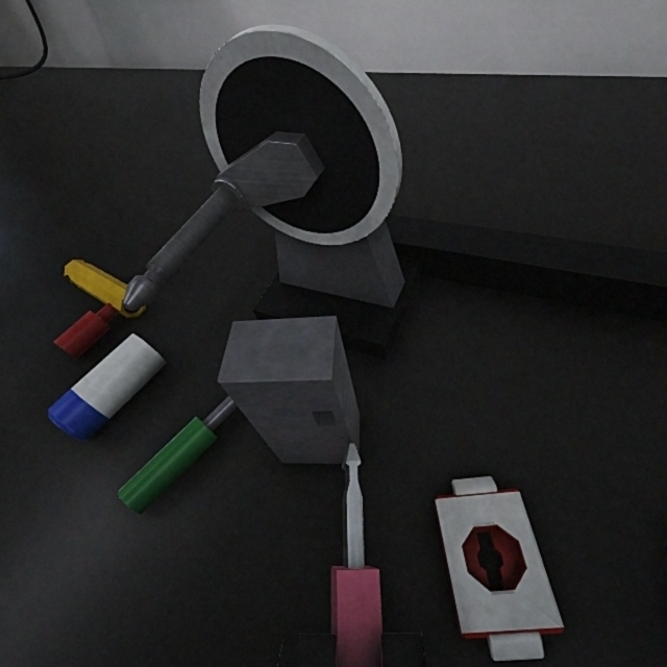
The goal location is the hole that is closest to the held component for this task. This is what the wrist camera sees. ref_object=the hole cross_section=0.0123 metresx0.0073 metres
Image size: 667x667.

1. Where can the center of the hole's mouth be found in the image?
(324, 418)
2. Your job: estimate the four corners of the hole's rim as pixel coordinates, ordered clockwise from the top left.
(311, 411), (332, 410), (337, 425), (317, 425)
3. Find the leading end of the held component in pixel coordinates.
(350, 445)
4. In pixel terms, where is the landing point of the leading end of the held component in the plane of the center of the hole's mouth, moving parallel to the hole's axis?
(351, 419)
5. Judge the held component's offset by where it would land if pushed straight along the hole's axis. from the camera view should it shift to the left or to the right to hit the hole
to the left
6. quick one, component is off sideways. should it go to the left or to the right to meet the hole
to the left
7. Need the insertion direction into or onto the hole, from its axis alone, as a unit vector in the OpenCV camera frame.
[0.06, -0.80, 0.59]
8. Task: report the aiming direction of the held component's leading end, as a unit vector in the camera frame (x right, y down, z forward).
[0.00, -0.88, 0.47]
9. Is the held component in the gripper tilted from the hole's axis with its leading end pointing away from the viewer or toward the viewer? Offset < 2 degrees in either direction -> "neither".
Toward
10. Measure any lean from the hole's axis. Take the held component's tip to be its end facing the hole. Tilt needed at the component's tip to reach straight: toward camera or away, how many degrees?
Away, 8.0°
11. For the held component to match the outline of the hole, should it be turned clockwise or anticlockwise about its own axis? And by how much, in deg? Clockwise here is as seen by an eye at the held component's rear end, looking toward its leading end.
15.0 degrees anticlockwise
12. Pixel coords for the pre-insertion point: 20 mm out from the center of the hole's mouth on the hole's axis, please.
(320, 476)
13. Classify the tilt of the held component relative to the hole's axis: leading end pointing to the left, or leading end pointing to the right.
Left
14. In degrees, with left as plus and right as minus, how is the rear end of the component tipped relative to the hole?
-3.6°
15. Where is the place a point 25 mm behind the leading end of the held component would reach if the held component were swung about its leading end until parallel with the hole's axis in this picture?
(348, 526)
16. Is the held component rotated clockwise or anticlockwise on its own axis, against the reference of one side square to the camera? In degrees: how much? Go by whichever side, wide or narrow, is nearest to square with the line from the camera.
8.4 degrees clockwise
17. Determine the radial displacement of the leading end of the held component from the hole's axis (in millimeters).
10
